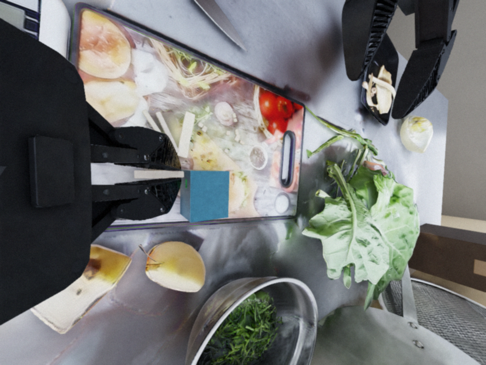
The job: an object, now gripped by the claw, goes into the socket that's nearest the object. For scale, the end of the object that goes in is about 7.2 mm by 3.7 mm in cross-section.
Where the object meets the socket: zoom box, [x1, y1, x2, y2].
[120, 110, 220, 210]
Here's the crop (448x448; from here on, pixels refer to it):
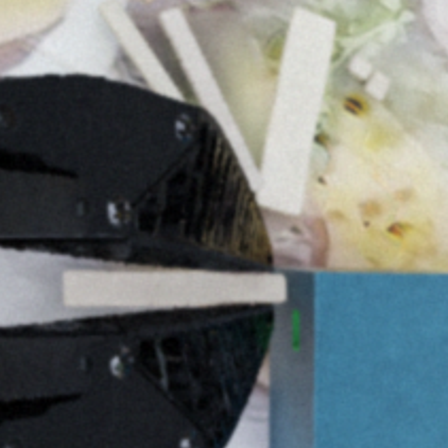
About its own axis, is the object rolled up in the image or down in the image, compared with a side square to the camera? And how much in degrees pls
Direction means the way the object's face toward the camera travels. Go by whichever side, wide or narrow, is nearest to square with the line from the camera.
Unclear from this view: somewhere between 27 degrees up and 6 degrees down. I'd look again from closer, or from another side.
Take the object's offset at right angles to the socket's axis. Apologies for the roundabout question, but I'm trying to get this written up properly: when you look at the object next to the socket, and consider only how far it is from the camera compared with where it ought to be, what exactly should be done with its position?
Move it closer to the camera
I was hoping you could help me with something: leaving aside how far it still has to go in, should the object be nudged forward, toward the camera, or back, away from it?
forward
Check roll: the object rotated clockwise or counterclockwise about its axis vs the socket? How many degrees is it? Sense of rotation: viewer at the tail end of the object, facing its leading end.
Hard to tell from this view: somewhere between 4 degrees counterclockwise and 37 degrees counterclockwise. A closer look or another angle would help.
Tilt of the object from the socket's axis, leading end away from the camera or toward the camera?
toward
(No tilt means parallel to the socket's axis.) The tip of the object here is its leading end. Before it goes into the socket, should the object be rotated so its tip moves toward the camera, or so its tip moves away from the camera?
It should be rotated so its tip moves away from the camera.
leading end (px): [284, 288]
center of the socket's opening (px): [295, 330]
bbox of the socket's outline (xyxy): [292, 312, 298, 347]
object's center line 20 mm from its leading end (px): [195, 288]
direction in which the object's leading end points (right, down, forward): [0.87, -0.02, 0.50]
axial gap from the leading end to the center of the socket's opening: 0.0012 m
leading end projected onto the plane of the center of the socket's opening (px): [289, 288]
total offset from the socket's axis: 0.0108 m
